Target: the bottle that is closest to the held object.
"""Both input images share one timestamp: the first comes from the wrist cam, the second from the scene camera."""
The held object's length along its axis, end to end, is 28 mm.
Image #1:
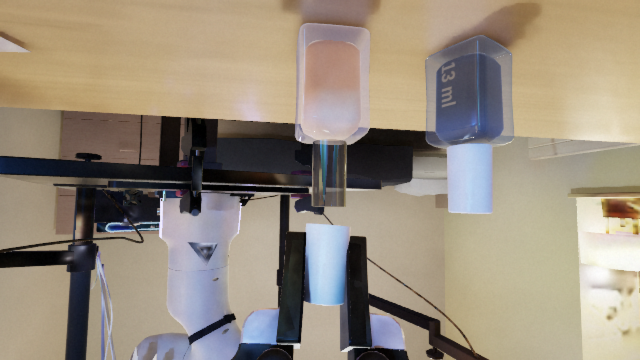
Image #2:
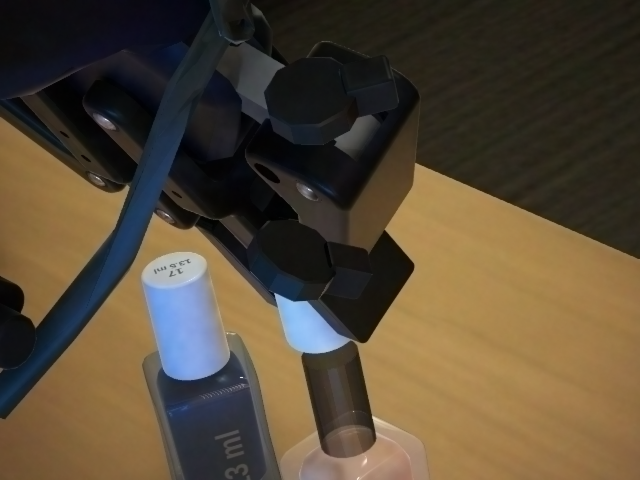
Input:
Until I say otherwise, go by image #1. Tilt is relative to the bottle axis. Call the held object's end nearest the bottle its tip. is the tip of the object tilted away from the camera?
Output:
yes
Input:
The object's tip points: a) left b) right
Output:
b
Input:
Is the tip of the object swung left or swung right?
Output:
It's swung right.
